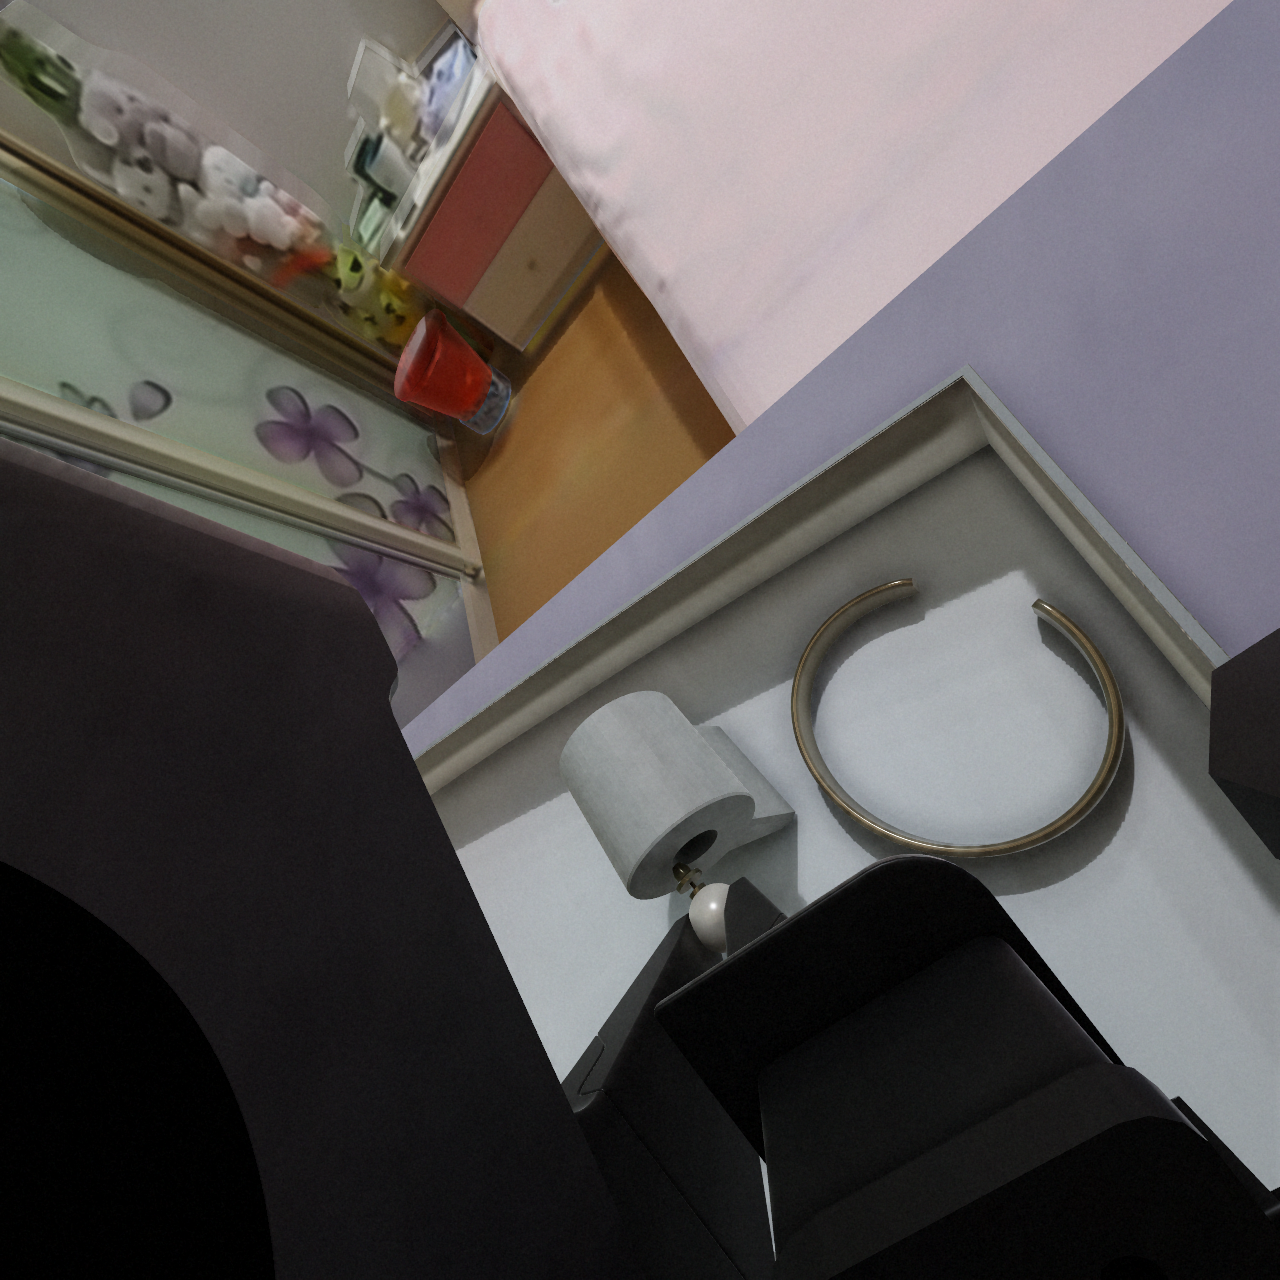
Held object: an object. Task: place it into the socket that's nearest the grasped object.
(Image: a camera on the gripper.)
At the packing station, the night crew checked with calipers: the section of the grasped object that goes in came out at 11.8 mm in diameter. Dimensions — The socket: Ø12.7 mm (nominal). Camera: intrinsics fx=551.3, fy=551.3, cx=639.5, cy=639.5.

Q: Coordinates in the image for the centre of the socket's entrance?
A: (695, 848)
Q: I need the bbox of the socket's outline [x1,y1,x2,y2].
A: [672, 829, 717, 867]
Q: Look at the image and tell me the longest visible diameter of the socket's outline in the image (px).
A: 56 px
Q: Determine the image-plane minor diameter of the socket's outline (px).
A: 19 px
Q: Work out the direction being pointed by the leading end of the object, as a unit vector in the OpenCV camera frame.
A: [-0.63, -0.55, 0.56]
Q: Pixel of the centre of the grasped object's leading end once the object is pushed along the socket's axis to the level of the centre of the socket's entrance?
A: (672, 860)
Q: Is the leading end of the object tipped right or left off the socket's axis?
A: left
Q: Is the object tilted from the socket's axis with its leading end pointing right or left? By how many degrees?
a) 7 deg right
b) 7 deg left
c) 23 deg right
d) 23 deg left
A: b
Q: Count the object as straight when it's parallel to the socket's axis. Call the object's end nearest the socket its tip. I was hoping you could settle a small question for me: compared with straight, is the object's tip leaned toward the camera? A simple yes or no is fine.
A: Yes
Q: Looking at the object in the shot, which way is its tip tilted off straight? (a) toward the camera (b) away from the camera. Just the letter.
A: a
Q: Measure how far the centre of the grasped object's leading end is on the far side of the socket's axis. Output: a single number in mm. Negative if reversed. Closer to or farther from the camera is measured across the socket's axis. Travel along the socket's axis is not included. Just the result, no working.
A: -3
